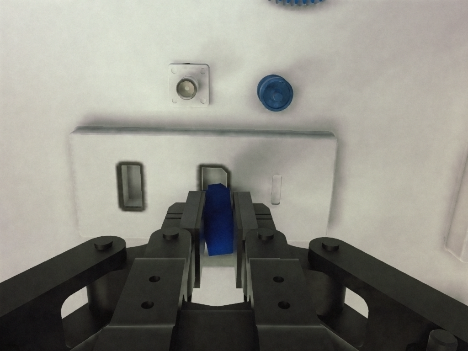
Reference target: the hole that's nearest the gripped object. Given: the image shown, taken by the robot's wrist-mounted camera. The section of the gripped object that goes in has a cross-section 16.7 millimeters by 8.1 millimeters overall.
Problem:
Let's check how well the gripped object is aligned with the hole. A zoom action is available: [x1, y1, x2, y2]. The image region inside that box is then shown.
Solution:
[160, 160, 270, 270]
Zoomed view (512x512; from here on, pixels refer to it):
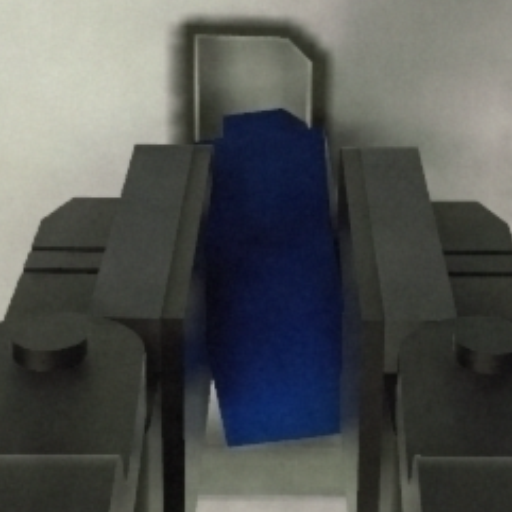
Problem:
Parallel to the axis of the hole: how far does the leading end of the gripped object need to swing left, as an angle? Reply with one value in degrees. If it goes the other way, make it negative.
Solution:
-1
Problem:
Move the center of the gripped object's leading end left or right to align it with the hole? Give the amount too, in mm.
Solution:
2.5 mm left
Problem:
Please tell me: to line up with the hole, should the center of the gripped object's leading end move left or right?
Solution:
left
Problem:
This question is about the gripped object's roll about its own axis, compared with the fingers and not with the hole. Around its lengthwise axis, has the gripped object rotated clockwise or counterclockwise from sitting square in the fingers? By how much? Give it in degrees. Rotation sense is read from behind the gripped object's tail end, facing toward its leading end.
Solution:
9° counterclockwise
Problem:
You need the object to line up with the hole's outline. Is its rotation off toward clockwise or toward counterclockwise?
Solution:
It's off toward counterclockwise.
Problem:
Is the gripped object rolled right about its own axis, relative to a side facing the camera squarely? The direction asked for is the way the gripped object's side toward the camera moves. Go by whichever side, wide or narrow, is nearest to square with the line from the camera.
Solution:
no
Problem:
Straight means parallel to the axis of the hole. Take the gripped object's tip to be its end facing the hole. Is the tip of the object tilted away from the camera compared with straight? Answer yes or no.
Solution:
no
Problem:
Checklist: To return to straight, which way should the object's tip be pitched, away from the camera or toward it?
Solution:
The tip should be pitched 9° away from the camera.
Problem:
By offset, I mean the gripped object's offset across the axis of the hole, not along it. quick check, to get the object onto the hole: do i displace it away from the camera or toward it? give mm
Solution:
toward the camera, 3.9 mm
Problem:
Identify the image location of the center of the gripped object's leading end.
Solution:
[276, 184]
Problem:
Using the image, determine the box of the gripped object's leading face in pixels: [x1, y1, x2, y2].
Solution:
[222, 107, 325, 260]
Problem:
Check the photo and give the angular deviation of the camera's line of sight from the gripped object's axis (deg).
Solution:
31
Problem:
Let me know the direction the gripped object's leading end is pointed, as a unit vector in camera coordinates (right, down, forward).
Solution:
[-0.04, -0.46, 0.89]
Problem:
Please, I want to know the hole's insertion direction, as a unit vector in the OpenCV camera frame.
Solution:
[-0.03, -0.32, 0.95]
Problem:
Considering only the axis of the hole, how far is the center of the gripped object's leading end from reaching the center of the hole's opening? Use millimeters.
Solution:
3.3 mm
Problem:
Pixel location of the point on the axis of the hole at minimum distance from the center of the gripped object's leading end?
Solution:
[251, 146]
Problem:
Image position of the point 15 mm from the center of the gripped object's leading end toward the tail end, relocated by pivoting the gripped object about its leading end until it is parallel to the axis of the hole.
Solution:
[275, 248]
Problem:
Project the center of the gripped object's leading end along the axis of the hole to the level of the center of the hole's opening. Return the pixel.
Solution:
[276, 172]
